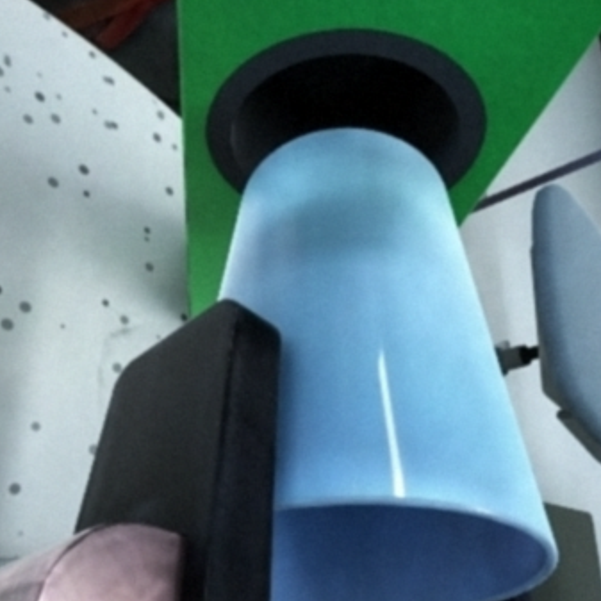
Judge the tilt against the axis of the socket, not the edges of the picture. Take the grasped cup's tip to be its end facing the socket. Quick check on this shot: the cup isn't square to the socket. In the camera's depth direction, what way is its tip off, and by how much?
Away from the camera, 15°
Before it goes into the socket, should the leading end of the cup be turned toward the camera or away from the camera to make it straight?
toward
